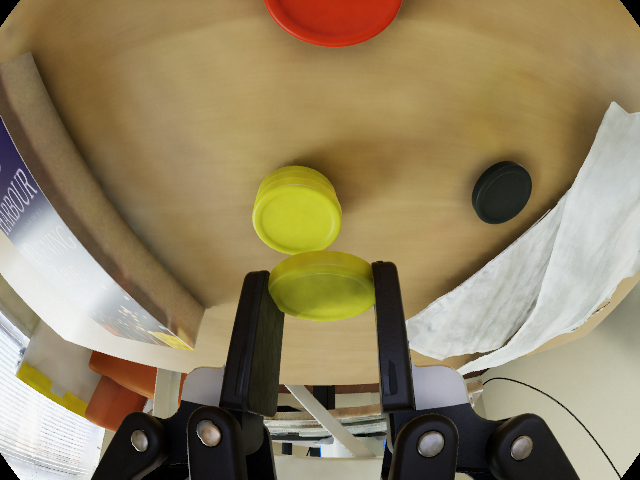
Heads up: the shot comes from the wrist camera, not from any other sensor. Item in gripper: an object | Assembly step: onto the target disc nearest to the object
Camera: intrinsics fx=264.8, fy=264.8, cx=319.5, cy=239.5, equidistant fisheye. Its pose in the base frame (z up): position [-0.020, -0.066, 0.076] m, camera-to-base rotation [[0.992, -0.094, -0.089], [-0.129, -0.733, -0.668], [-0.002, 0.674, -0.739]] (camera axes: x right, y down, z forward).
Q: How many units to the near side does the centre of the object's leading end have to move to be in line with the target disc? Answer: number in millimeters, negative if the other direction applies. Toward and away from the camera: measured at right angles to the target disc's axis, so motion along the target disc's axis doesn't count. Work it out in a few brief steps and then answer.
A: Leading end at x=323, y=282, target disc at x=296, y=224
Gap along the axis ≈ 23.3 mm
Pushed straight on, it lands at x=323, y=230
Its miss has a component of 5.0 px to the far side
Scale that way ≈ 2.2 px/mm
Offset = 5.0 / 2.2 = 2.3 mm
=> 2.3
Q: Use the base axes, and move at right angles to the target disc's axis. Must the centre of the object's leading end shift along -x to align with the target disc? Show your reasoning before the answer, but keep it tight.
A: Move right ≈ -9.4 mm, along [0.98, -0.19, 0.00]
Move to the far side ≈ -2.3 mm, along [-0.19, -0.98, 0.00]
x: -9.4 × 0.98 + -2.3 × -0.19 = -8.8 mm
=> yes
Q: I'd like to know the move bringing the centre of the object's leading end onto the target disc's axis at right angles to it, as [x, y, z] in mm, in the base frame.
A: [-8.8, 4.0, 0.0]
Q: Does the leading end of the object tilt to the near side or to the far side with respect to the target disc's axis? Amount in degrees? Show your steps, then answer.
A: If it were straight, the object would be seen about 52° from end-on
It's seen about 58° from end-on
Its tail end leans 58 - 52 = 6° to the far side, so its leading end points to the near side
=> 6° to the near side
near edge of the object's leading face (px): x=328, y=248
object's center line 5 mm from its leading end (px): x=323, y=297
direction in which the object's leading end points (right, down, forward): [0.01, -0.75, 0.66]
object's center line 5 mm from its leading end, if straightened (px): x=323, y=296
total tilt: 7°
